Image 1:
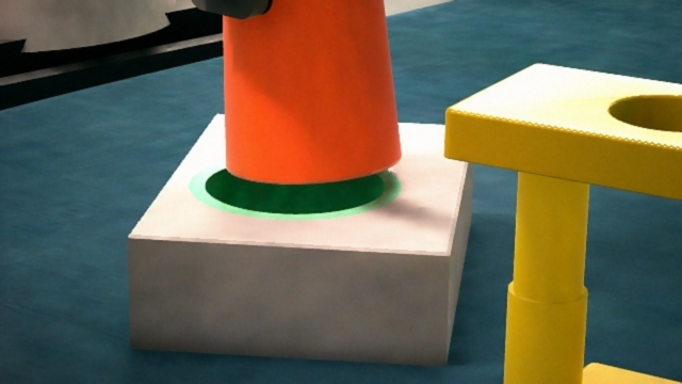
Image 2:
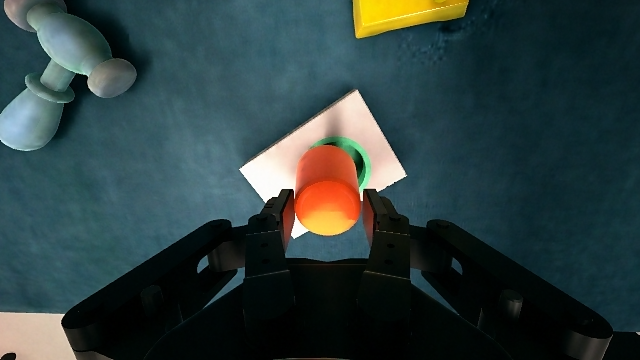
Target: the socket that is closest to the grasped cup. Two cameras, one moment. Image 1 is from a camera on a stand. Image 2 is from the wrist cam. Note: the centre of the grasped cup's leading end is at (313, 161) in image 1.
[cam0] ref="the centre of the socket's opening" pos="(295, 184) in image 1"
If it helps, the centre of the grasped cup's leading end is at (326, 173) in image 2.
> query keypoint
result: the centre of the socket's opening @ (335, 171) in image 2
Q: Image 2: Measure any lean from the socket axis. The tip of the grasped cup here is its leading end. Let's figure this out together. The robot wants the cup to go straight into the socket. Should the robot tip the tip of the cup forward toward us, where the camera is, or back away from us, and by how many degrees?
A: Back away from us, 5 degrees.

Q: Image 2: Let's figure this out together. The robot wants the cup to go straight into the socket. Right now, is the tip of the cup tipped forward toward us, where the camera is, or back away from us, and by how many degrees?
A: Forward toward us, 5 degrees.
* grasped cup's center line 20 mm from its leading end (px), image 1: (308, 85)
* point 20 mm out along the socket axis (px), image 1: (295, 109)
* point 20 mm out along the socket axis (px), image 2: (336, 180)
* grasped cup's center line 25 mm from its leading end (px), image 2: (325, 188)
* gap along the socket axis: 4.6 mm
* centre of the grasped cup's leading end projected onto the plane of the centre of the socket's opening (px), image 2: (326, 171)
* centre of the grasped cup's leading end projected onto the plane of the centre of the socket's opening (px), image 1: (313, 178)

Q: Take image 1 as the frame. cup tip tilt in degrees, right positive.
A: 4
